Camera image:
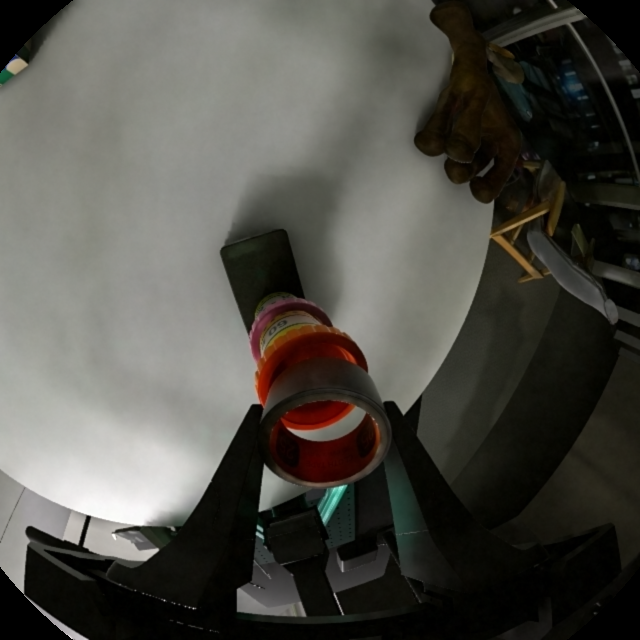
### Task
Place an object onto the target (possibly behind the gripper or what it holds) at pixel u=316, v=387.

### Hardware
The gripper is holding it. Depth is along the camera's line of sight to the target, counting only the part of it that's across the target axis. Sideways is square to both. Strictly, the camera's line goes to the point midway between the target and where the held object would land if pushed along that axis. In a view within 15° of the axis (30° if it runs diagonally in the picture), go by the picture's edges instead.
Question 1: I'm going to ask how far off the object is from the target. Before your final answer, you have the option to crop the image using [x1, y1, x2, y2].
[210, 260, 430, 480]
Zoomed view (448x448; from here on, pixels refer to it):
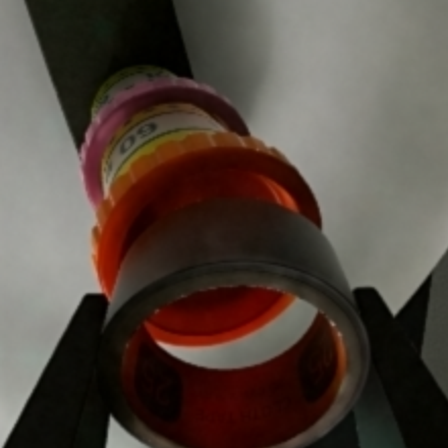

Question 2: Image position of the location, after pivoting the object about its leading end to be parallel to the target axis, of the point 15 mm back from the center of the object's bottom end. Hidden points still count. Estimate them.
[254, 345]

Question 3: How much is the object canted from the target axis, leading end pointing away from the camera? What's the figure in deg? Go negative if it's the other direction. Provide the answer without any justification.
+10

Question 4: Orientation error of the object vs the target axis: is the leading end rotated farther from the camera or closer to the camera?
farther

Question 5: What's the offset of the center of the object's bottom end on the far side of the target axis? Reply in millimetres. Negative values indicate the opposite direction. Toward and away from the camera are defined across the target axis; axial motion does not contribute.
+5.1

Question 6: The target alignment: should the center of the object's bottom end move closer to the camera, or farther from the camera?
closer

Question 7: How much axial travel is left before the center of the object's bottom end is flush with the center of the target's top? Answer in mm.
7.3 mm

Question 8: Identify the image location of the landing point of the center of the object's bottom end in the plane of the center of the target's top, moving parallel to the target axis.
[219, 279]

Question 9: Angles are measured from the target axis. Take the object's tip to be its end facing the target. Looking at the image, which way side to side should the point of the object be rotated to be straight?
Left
